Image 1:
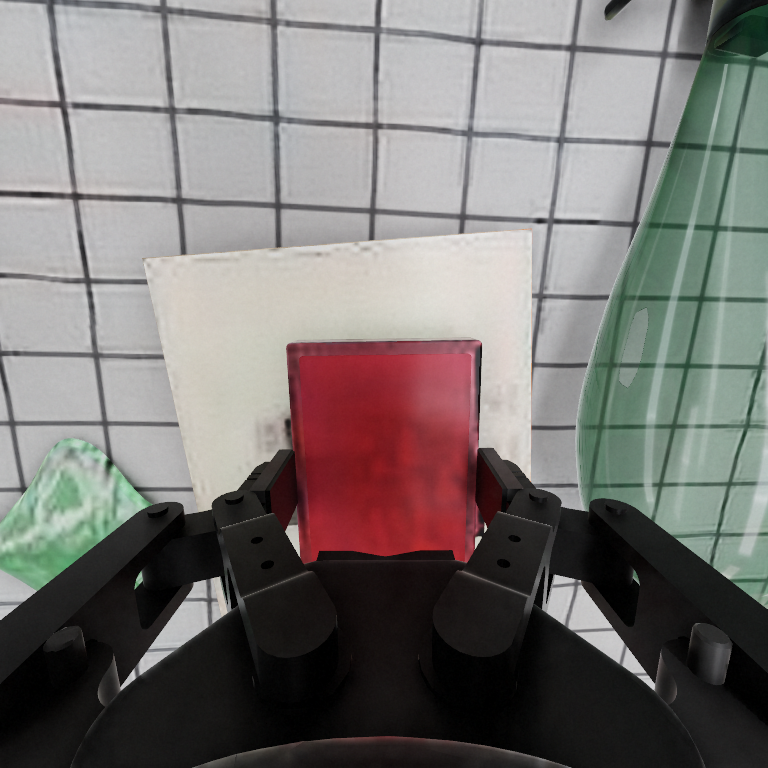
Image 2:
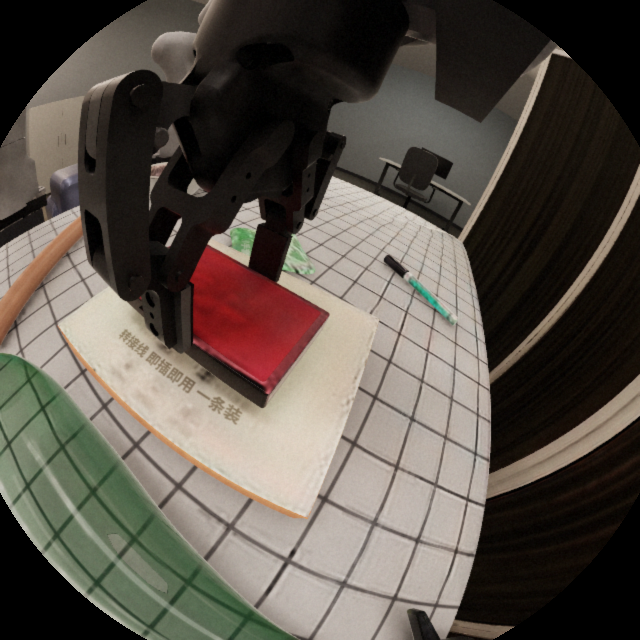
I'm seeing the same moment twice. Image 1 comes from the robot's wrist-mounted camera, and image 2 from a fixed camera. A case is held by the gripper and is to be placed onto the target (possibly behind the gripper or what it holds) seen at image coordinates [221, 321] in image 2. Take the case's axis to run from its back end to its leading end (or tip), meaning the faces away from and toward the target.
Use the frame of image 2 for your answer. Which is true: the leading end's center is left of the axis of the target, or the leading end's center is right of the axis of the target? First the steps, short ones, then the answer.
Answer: Leading end at (213, 308), target at (221, 321)
Gap along the axis ≈ 18.9 mm
Pushed straight on, it lands at (214, 329)
Its miss has a component of 7.6 px left
Scale that way ≈ 1.46 px/mm
Offset = 7.6 / 1.46 = 5.2 mm
Answer: Left

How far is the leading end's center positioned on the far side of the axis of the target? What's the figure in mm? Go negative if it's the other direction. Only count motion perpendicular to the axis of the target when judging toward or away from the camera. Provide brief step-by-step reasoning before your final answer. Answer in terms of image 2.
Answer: Image 2: leading end at (213, 308), target at (221, 321)
Image 1: leading end at (386, 477), target at (365, 462)
Let g be the gap along the axis, d the offset away from image 2's camera, and s the offset to the right in image 2
s ≈ -5.2 mm
In image 2 it looks 7.6 mm out along the axis: 0.68 g + 0.73 d + 0.02 s = 7.6
In image 1 it looks 8.9 mm across the axis (right is positive): -0.76 d - 0.65 s = 8.9
Solving: g = 19.1 mm, d = -7.3 mm
Answer: -7.3

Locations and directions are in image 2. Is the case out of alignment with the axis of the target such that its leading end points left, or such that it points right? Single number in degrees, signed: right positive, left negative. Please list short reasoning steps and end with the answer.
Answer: Leading end at (213, 308)
10 mm back along its center line: (215, 295)
If it were straight, that would be at (214, 296)
The difference has a component of 1.0 px right
At about 1.69 px/mm, that's 1.0 / 1.69 = 0.6 mm
Its back end leans asin(0.6 / 10) = 3° that way, so its leading end points left
Answer: -3

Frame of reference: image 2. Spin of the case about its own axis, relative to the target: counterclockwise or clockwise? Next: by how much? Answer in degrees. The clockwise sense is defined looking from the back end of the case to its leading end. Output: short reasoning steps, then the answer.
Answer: Across its leading end, its midline runs from (156, 267) to (298, 363)
Matched to the target, that would run from (151, 270) to (301, 358)
So it's rolled about 4° clockwise
Answer: Clockwise, 4°

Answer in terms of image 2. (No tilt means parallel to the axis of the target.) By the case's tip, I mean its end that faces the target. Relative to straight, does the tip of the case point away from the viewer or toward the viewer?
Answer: toward

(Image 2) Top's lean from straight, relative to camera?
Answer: 3° away from the camera.
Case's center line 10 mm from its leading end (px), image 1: (386, 488)
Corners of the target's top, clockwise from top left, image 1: (138, 257), (533, 225), (531, 613), (228, 654)
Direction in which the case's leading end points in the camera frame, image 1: [0.00, -0.20, 0.98]
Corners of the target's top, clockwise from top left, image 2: (56, 325), (197, 232), (380, 318), (309, 520)
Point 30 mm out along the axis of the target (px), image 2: (223, 287)
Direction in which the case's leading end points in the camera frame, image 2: [-0.33, 0.72, 0.61]
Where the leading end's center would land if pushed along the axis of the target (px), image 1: (383, 459)
